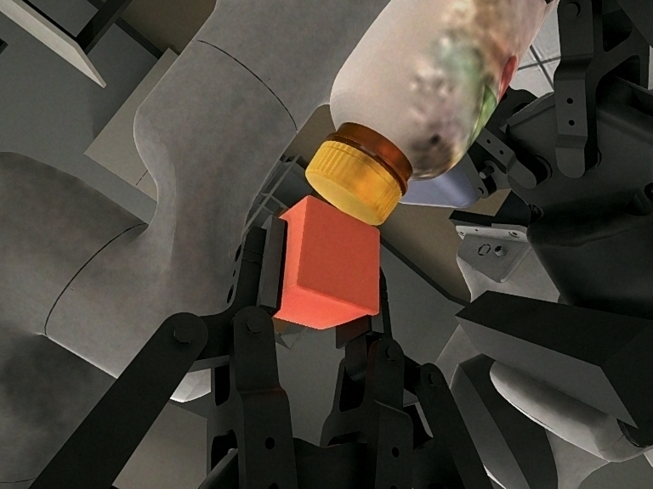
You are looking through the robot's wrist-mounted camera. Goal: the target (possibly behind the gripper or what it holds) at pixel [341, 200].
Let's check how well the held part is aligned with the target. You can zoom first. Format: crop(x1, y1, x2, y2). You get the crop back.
crop(200, 100, 400, 300)
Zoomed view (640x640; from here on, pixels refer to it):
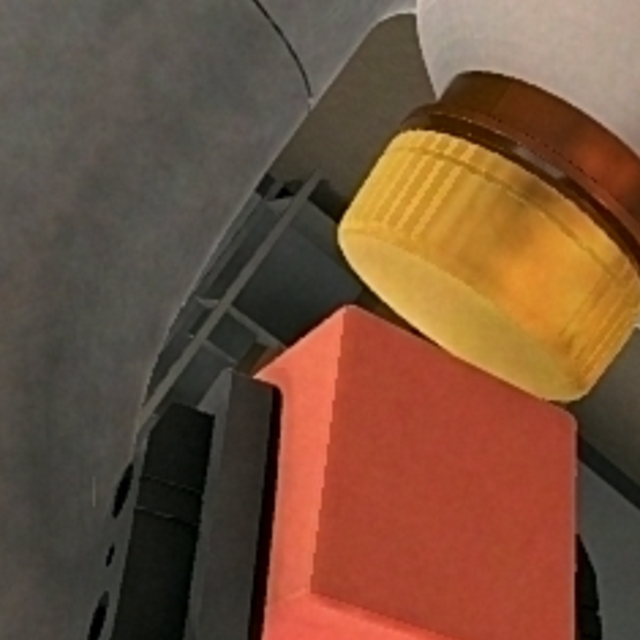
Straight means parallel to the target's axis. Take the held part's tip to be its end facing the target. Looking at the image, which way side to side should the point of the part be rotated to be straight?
Right
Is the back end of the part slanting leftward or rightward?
It slants rightward.
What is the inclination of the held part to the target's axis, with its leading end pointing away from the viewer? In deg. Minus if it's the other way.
+27
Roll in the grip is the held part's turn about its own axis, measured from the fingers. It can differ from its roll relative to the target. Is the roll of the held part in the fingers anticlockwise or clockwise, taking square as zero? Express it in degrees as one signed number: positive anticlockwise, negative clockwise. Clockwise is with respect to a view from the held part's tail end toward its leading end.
-8
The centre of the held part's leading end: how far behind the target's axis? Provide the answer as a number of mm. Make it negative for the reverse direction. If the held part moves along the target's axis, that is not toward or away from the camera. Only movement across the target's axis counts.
+0.4
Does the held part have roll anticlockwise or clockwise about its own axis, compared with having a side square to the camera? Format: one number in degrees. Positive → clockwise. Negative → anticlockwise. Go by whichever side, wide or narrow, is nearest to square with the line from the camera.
+33
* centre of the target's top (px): [453, 322]
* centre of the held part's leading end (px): [383, 415]
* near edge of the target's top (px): [475, 291]
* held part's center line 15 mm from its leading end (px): [372, 521]
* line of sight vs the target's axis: 77 degrees
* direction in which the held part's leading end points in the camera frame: [0.08, -0.88, 0.47]
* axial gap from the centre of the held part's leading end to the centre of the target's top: 15.1 mm
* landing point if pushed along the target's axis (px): [449, 320]
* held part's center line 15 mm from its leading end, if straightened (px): [315, 511]
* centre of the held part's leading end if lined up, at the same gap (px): [387, 417]
